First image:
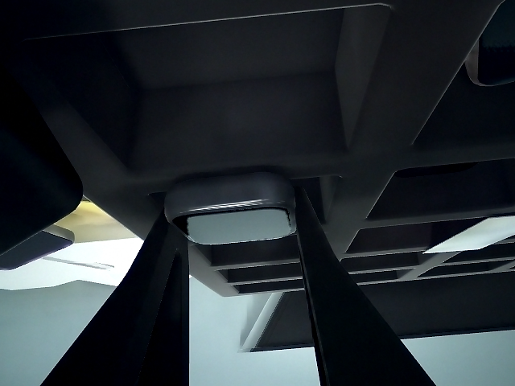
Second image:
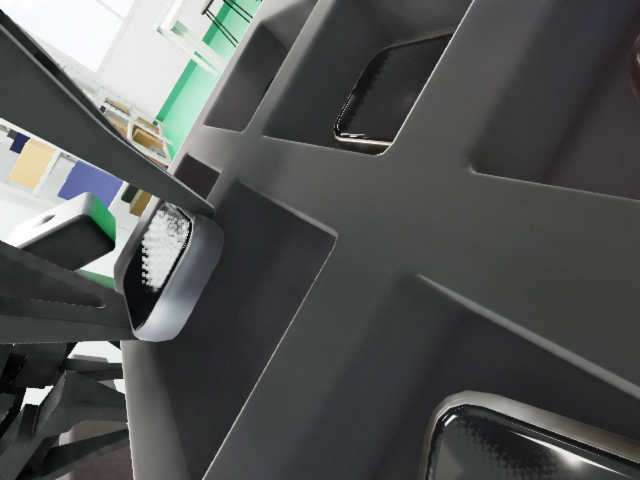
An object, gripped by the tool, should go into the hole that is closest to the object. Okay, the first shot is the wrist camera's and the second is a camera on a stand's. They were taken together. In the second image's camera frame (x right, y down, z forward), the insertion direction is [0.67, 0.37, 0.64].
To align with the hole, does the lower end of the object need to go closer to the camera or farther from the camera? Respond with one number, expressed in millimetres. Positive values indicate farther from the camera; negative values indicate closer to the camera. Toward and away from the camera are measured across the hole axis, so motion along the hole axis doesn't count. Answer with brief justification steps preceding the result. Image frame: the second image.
The second image: leading end at (187, 268), hole at (217, 296)
The first image: leading end at (234, 193), hole at (249, 211)
Let g be the gap along the axis, d the offset away from the second image's camera, and s the offset downward in the second image
s ≈ -5.3 mm
In the second image it looks 12.0 mm out along the axis: 0.89 g + 0.46 d + 0.02 s = 12.0
In the first image it looks -6.1 mm out along the axis: 0.96 g - 0.26 d + 0.1 s = -6.1
Solving: g = 0.9 mm, d = 24.6 mm
Answer: -24.6

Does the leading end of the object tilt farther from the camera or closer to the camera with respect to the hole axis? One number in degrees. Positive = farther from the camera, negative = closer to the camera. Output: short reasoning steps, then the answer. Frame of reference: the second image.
If it were straight, the object would be seen about 69° from end-on
It's seen about 69° from end-on
Its tail end leans 69 - 69 = 0°
Answer: 0

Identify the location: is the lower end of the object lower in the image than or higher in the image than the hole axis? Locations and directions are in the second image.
Higher

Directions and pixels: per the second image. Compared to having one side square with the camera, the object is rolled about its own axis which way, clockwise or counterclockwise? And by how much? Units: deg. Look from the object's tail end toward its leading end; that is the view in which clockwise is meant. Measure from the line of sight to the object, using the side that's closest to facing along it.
15° clockwise
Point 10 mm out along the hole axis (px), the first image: (252, 238)
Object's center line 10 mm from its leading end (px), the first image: (236, 224)
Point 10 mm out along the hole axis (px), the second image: (181, 286)
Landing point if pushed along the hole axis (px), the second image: (190, 268)
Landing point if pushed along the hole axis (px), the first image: (234, 190)
